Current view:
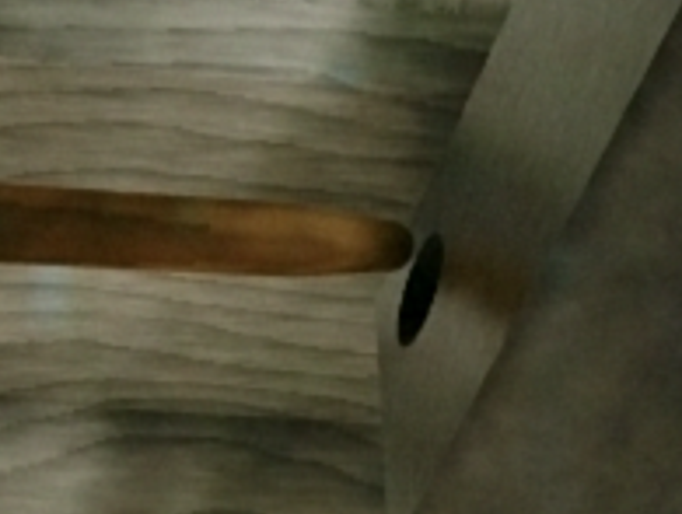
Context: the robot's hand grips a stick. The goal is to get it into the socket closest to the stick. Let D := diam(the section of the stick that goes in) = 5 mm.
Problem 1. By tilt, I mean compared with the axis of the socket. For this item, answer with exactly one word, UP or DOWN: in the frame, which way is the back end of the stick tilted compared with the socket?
DOWN
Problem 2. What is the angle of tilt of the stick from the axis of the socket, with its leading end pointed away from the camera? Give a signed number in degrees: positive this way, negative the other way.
5
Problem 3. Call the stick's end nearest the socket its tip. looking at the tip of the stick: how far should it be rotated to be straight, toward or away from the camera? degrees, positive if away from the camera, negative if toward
-5°
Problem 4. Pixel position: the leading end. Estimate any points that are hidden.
[412, 247]
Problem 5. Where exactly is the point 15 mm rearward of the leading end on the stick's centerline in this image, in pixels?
[193, 234]
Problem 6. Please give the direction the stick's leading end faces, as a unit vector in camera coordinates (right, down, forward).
[0.92, 0.06, 0.39]
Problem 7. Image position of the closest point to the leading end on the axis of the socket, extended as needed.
[408, 285]
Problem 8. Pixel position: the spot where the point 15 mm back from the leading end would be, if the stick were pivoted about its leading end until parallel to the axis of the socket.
[201, 181]
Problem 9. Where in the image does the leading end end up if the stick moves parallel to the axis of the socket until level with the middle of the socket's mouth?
[423, 250]
